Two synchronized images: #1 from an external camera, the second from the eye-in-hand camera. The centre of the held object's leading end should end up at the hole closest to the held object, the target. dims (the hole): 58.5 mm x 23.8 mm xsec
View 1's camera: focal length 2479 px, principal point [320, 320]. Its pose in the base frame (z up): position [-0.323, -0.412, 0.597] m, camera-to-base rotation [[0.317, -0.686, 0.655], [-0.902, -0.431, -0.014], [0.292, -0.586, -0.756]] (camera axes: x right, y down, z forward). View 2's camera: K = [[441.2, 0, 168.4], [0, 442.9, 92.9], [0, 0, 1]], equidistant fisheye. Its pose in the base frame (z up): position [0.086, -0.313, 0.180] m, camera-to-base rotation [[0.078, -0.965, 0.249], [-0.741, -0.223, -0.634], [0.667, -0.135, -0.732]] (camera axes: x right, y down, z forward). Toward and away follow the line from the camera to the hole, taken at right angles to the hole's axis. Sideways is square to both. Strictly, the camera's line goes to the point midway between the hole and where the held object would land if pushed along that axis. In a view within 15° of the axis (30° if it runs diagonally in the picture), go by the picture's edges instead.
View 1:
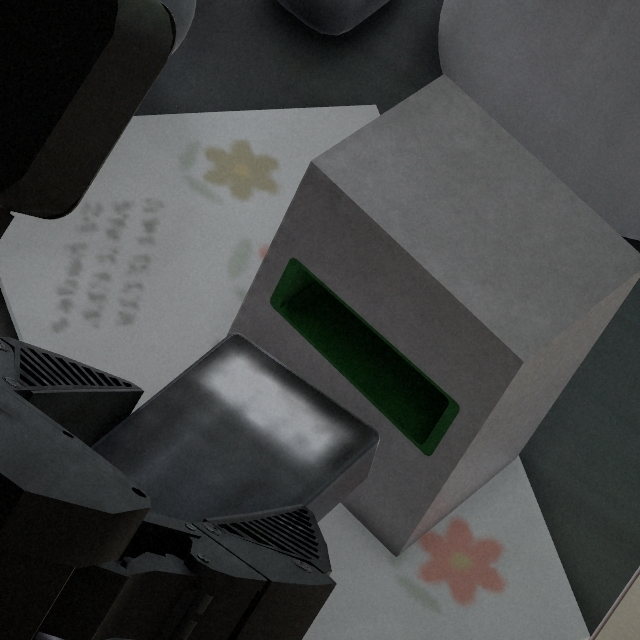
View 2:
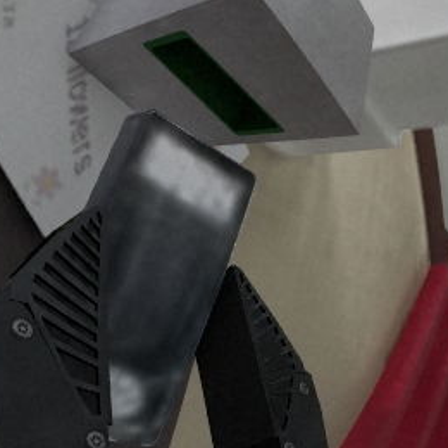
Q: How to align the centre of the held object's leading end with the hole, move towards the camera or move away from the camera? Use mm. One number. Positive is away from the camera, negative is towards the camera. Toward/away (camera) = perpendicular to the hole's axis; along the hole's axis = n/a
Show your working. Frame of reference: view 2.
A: View 2: leading end at [195, 144], hole at [217, 89]
View 1: leading end at [304, 398], hole at [362, 353]
Let g be the gap along the axis, d the offset away from view 2's camera, and s the offset to the right in view 2
s ≈ -0.1 mm
In view 2 it looks 21.8 mm out along the axis: 0.85 g + 0.52 d = 21.8
In view 1 it looks 0.3 mm across the axis (down is positive): 0.83 d + 0.55 s = 0.3
Solving: g = 25.4 mm, d = 0.4 mm
Answer: -0.4

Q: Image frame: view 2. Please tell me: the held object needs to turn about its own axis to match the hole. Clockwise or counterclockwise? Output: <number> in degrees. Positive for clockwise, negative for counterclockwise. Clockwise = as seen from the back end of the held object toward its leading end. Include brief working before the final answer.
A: Across its leading end, its midline runs from [141, 108] to [242, 175]
Matched to the hole, that would run from [147, 107] to [235, 175]
So it's rolled about 8° counterclockwise
Answer: +8

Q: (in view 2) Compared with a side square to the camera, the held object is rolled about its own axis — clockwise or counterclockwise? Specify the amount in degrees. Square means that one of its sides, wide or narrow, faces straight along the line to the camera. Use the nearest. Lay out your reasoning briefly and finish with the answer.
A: Across its leading end, its midline runs from [141, 108] to [242, 175]
Square to the camera, that would run from [130, 119] to [261, 169]
So it's rolled about 33° clockwise
Answer: clockwise, 33°

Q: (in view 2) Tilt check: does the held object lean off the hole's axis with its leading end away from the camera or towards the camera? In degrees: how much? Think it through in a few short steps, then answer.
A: If it were straight, the held object would be seen about 66° from end-on
It's seen about 70° from end-on
Its back end leans 70 - 66 = 4° away from the camera, so its leading end points towards the camera
Answer: towards, 4°
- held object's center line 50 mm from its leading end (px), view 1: [185, 500]
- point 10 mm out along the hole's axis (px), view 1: [339, 370]
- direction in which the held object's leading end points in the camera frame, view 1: [0.62, -0.52, 0.58]
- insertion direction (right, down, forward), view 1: [0.65, -0.46, 0.61]
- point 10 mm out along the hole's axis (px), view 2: [209, 110]
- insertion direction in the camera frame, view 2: [0.36, -0.80, 0.48]
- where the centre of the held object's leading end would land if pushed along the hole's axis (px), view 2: [217, 90]
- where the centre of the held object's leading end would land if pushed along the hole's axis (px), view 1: [362, 355]
